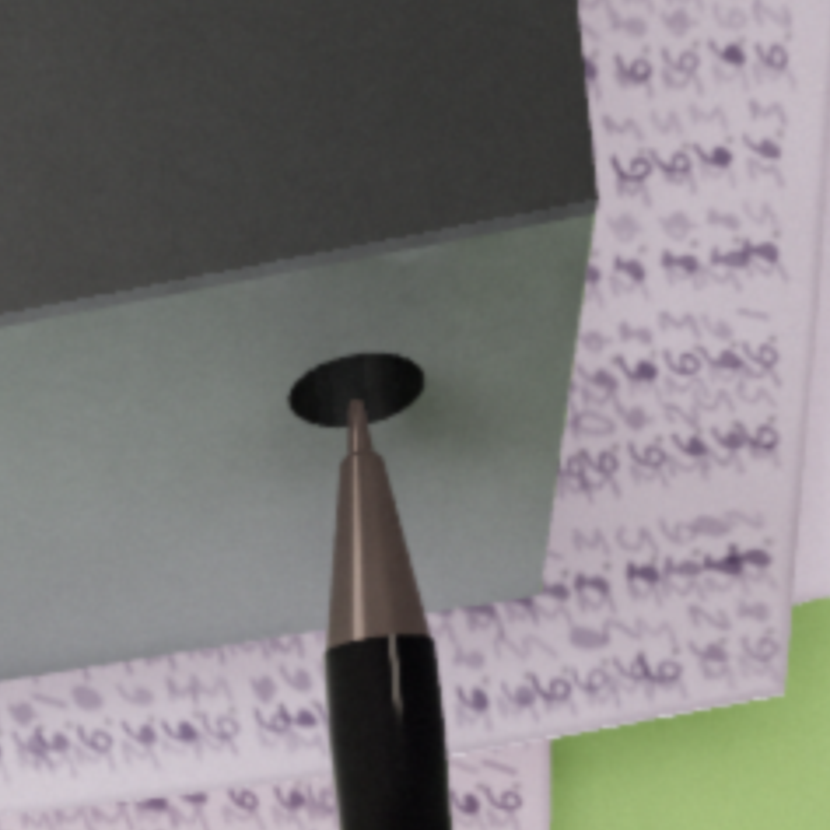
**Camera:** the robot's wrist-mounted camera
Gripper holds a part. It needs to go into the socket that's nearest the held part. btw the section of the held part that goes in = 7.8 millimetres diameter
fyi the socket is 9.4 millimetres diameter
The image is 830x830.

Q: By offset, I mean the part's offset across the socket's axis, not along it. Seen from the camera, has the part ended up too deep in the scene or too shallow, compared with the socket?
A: Too shallow
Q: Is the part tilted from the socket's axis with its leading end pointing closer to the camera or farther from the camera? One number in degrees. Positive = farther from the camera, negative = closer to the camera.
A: -7.8
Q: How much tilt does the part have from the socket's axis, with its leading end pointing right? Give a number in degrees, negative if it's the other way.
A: +1.1
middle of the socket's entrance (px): (356, 391)
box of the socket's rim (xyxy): [288, 352, 425, 427]
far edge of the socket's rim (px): (360, 426)
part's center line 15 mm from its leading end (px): (377, 633)
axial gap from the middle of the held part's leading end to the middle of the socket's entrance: 1.6 mm
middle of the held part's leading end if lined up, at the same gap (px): (359, 415)
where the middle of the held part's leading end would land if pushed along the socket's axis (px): (352, 374)
